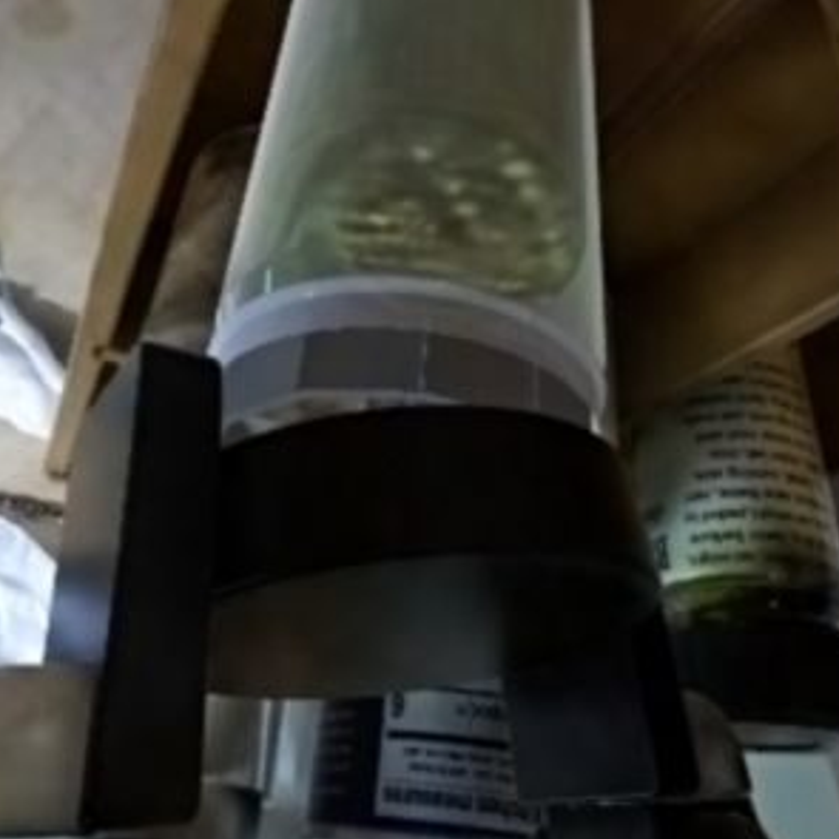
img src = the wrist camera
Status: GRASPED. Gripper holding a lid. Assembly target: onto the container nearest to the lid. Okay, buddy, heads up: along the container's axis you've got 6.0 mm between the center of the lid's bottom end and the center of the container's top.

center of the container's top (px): (394, 487)
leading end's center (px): (387, 525)
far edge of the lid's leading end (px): (381, 599)
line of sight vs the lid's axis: 68°
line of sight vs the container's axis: 67°
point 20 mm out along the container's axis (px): (375, 668)
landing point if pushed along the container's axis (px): (393, 474)
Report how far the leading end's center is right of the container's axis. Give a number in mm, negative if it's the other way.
-0.3
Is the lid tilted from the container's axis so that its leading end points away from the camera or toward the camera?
away
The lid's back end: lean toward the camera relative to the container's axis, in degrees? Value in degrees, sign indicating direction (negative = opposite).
2
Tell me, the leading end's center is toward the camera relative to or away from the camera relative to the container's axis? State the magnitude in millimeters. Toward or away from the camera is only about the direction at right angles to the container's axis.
3.6 mm toward
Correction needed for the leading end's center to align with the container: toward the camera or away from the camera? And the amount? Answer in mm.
3.6 mm away
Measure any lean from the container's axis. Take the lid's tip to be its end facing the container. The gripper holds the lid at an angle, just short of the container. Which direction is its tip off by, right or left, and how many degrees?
Left, 12 degrees
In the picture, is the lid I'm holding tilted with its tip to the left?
Yes
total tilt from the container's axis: 12°
